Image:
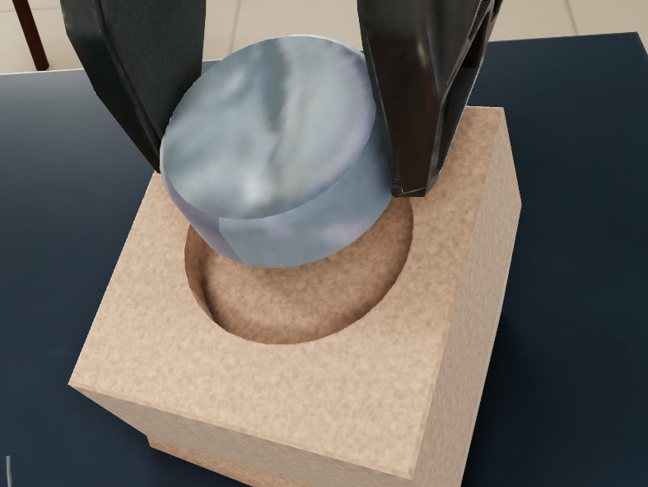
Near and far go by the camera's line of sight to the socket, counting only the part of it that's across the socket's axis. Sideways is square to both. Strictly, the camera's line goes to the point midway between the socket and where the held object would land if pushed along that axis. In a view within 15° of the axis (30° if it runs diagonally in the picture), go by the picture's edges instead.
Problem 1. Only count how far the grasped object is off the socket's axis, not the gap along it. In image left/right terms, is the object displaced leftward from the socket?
No
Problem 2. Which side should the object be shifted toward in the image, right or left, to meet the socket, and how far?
Left, 5 mm
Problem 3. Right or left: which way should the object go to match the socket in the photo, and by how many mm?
Left, 5 mm
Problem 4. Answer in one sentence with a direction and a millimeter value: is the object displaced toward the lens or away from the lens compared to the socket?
It is displaced 4 mm away from the lens.
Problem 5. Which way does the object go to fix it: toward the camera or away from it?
Toward the camera, 4 mm.
